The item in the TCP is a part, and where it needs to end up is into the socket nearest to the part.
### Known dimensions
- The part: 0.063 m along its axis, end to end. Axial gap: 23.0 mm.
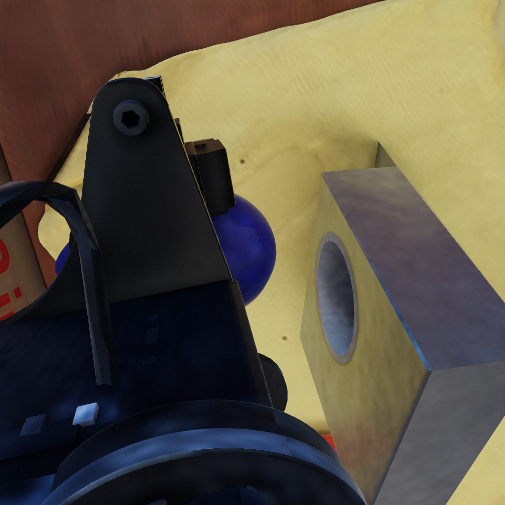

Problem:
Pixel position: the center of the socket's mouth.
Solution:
(334, 298)
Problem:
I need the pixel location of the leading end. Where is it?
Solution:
(275, 246)
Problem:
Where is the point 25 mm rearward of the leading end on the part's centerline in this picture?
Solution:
(190, 255)
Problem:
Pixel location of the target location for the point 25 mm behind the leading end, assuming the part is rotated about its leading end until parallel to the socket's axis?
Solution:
(190, 254)
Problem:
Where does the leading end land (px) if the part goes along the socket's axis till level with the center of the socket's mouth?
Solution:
(348, 239)
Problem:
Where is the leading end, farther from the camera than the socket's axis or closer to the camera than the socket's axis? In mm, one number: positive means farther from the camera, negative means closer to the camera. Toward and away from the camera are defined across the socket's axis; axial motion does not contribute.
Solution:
-21.4
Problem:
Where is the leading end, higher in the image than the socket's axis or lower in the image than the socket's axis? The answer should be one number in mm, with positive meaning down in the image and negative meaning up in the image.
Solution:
-18.5
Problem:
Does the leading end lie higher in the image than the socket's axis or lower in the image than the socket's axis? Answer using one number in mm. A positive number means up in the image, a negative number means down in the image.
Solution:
18.5
